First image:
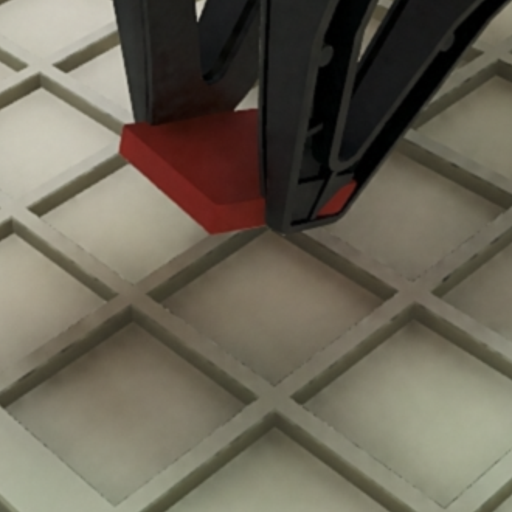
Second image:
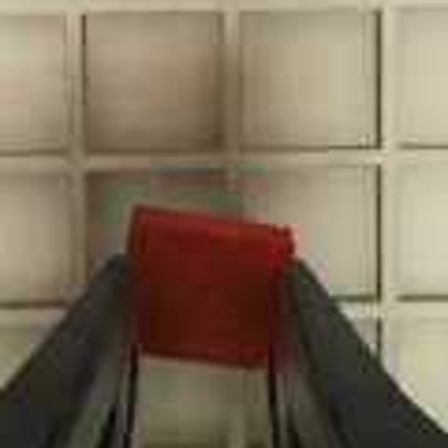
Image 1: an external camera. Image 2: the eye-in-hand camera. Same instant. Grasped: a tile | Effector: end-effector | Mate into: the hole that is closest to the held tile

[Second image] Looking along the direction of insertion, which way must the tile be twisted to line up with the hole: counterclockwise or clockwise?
counterclockwise
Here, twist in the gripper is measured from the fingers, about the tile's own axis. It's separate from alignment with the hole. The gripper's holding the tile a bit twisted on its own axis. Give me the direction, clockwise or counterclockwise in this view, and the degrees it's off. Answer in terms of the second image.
Clockwise, 9.8°
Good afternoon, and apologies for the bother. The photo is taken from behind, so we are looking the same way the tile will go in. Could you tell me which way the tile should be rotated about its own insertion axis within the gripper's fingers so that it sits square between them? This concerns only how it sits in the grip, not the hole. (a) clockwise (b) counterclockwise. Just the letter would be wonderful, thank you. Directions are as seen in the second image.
b
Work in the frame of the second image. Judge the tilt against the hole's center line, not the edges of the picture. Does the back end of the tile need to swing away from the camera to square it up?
No
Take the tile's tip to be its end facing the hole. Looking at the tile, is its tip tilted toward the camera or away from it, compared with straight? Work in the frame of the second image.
toward
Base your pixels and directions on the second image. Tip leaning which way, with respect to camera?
Toward the camera.
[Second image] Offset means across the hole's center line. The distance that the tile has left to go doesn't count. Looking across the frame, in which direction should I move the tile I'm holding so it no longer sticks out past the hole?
To the left.
